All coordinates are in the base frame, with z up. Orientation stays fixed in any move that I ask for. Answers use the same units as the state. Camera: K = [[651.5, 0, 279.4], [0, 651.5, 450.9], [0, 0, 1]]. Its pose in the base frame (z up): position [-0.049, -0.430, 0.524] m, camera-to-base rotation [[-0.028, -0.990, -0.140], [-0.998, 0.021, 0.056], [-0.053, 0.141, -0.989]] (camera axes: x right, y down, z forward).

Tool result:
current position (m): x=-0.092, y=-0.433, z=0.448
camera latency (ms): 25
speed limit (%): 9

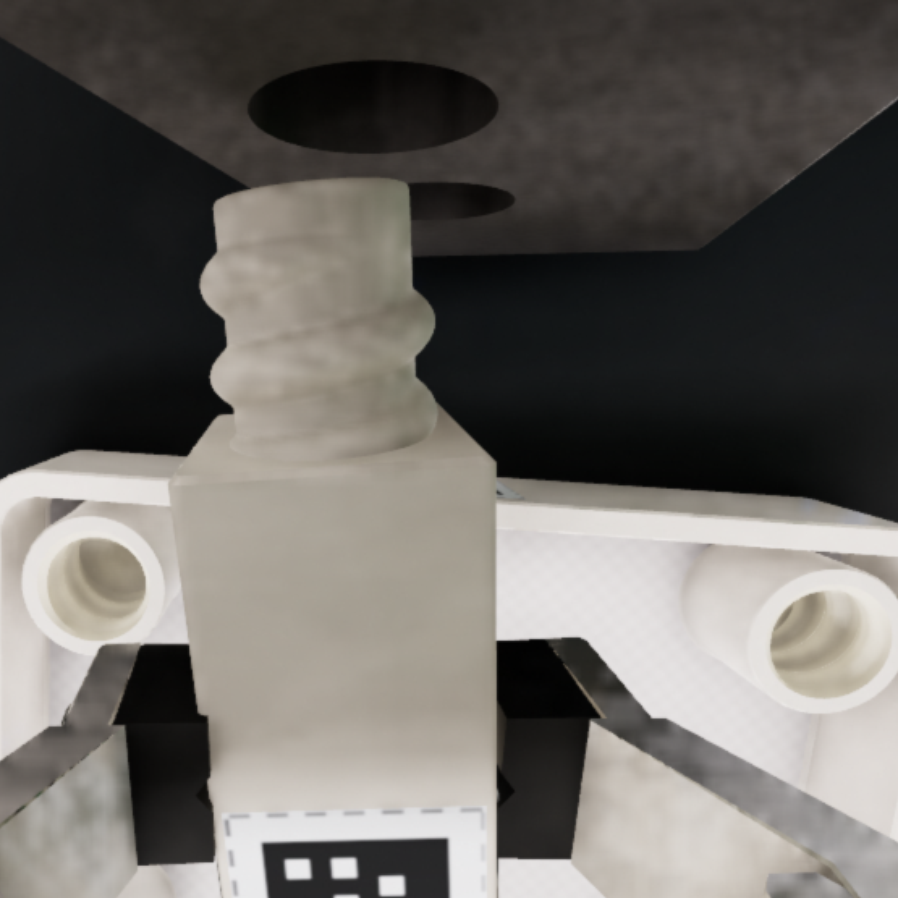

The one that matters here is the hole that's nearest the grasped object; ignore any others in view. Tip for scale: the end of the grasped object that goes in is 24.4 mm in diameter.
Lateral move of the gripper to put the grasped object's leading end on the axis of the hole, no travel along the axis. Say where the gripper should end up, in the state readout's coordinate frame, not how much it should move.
x=-0.092, y=-0.439, z=0.446
